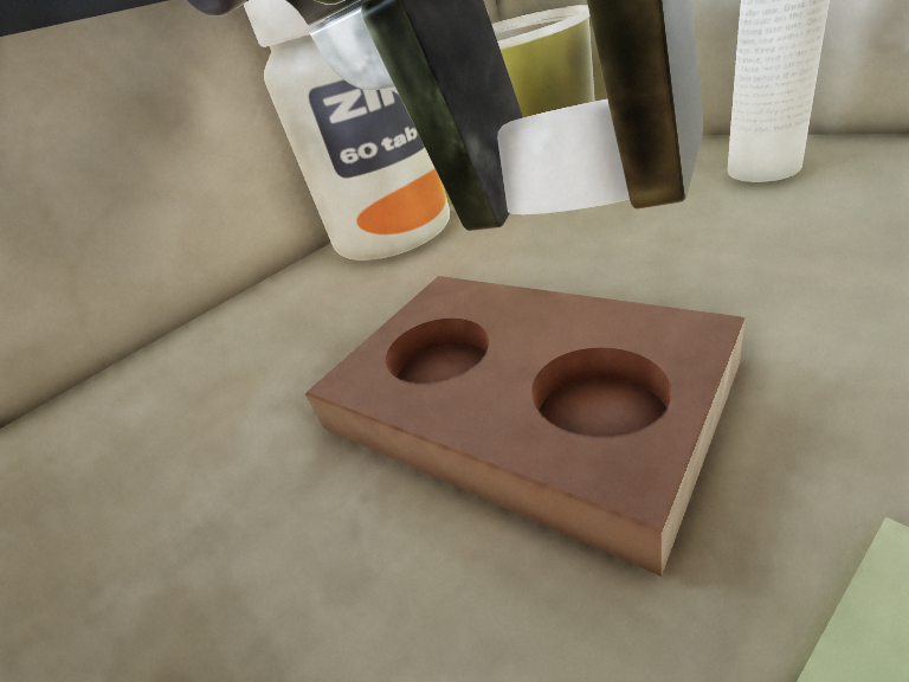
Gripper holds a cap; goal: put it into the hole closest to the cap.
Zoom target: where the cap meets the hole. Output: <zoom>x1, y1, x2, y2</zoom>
<zoom>350, 60, 860, 570</zoom>
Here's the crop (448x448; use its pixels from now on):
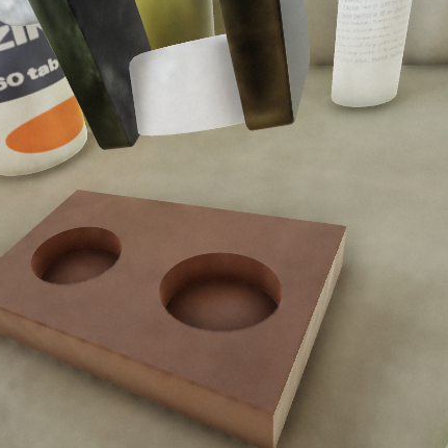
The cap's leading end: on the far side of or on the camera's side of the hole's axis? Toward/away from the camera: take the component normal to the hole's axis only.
far side
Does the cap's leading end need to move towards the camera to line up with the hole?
yes
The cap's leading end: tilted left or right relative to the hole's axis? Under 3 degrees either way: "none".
none
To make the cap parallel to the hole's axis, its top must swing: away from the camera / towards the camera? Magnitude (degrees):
16 degrees towards
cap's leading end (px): (201, 122)
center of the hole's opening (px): (217, 288)
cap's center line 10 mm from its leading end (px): (196, 66)
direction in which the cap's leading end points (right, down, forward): [0.18, 0.92, 0.34]
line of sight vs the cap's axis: 83 degrees
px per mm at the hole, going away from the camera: 3.1
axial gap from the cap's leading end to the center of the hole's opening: 36 mm
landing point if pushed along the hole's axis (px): (215, 264)
